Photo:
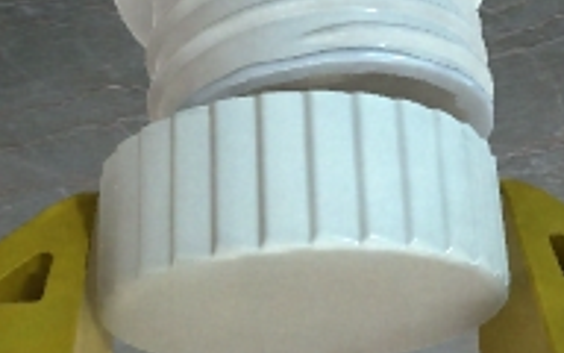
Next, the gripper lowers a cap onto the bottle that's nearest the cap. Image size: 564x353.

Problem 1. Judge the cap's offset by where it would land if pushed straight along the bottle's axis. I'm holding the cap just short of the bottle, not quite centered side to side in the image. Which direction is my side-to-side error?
Leftward.

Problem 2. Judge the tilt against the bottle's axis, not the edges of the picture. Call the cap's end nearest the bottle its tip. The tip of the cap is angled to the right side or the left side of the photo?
It is angled to the right side.

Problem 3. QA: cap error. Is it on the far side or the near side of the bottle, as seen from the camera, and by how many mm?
Far side, 2.9 mm

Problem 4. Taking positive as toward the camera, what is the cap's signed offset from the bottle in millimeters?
-2.9 mm

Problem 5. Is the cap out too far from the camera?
Yes
